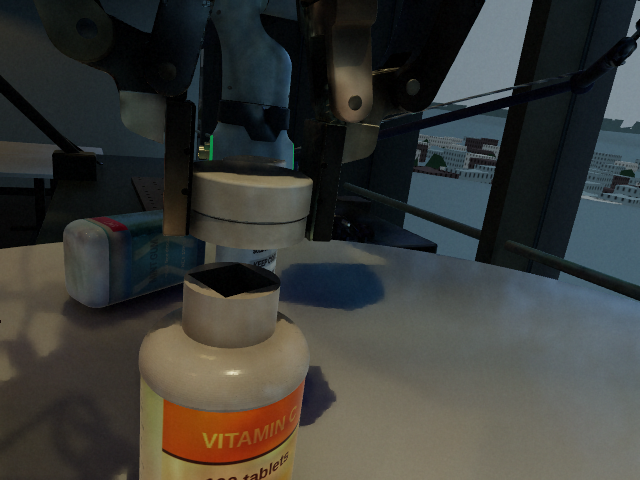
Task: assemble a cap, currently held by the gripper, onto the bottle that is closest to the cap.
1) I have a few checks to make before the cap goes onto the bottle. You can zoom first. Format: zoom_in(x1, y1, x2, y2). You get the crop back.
zoom_in(150, 140, 330, 320)
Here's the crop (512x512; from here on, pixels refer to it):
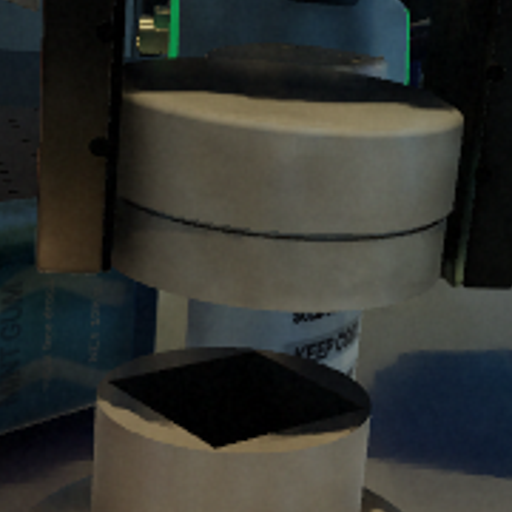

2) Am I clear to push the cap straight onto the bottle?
Not yet. Move the cap 3 mm left and 4 mm towards the camera. Then guide it straight on.
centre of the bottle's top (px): [237, 394]
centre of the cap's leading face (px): [274, 253]
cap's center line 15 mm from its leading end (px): [285, 125]
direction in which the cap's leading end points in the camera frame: [-0.13, 0.94, 0.30]
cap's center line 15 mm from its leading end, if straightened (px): [284, 124]
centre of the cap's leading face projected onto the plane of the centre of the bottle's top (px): [263, 384]
